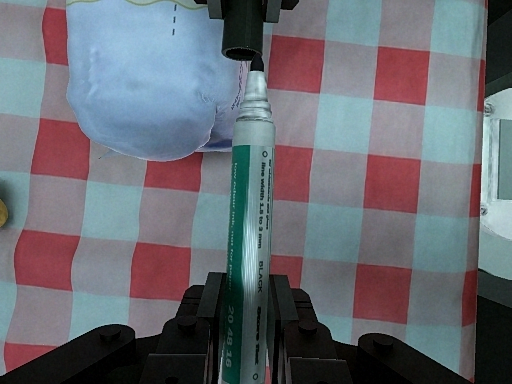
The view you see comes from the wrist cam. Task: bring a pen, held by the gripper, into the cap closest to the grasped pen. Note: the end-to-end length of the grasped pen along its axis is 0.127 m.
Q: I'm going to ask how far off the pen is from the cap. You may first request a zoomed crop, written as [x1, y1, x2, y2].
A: [200, 0, 340, 140]
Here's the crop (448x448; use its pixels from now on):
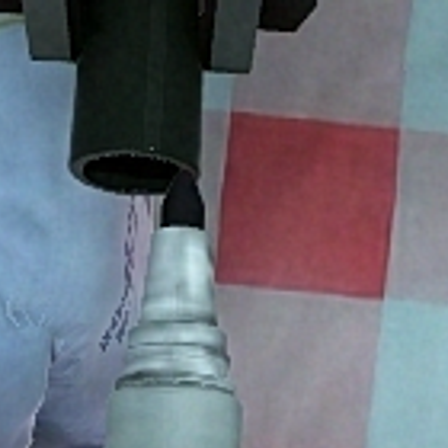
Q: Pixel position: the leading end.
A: (184, 171)
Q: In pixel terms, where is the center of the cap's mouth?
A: (134, 174)
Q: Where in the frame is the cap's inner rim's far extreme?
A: (134, 191)
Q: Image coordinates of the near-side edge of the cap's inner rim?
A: (134, 155)
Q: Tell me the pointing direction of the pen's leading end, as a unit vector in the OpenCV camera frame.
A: [0.04, -1.00, 0.04]
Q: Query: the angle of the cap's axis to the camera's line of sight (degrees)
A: 70.8 degrees
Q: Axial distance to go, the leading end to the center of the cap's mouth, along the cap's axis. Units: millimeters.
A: 2.5 mm
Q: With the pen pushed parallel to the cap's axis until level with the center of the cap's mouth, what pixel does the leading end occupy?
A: (185, 150)
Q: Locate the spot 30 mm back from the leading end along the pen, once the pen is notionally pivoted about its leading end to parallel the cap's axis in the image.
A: (170, 428)
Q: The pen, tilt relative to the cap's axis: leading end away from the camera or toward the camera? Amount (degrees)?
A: Away, 1.0 degrees
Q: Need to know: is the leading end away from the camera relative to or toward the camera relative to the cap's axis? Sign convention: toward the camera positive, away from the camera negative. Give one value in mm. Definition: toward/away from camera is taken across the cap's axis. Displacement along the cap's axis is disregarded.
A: 9.1
